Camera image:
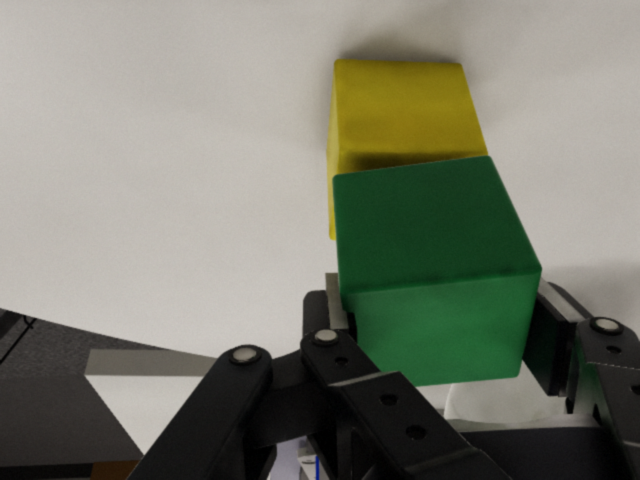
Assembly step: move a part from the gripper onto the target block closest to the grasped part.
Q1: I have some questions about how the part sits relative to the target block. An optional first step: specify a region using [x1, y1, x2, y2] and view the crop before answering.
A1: [250, 90, 590, 430]
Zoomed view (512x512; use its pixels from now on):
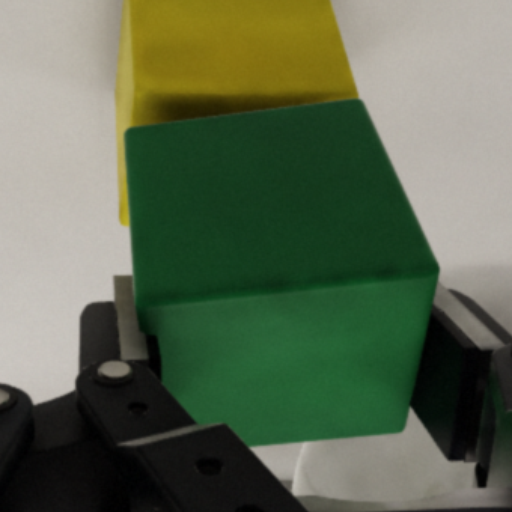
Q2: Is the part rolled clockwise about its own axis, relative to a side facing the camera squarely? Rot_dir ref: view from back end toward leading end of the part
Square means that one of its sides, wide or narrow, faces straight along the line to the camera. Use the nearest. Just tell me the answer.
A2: yes
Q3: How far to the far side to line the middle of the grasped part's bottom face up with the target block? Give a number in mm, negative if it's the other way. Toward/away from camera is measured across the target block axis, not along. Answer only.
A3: 0.6
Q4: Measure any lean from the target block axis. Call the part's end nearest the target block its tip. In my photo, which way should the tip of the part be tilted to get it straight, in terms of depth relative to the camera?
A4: Toward the camera
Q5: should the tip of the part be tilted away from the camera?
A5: no
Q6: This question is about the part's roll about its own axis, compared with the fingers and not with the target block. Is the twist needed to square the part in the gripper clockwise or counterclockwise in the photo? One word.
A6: clockwise
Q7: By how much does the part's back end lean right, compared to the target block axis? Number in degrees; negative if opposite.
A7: 2.6
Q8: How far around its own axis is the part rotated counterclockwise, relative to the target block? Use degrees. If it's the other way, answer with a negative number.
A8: 10.9
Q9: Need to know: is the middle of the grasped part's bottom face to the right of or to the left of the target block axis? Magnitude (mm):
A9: right, 2.4 mm
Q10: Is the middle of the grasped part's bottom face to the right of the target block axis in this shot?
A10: yes
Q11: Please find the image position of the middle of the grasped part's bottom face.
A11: x=243, y=197
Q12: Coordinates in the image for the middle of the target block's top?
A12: x=228, y=170
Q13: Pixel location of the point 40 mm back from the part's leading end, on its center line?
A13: x=275, y=334
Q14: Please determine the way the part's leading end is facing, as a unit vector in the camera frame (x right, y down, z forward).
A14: [-0.02, -0.68, 0.73]
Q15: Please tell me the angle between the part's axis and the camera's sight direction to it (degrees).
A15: 42.5°
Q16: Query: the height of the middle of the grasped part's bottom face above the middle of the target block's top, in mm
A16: 9.4 mm
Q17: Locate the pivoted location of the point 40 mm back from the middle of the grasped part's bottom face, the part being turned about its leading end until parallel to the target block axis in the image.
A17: x=268, y=355
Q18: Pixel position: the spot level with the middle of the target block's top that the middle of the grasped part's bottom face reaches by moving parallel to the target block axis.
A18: x=238, y=166
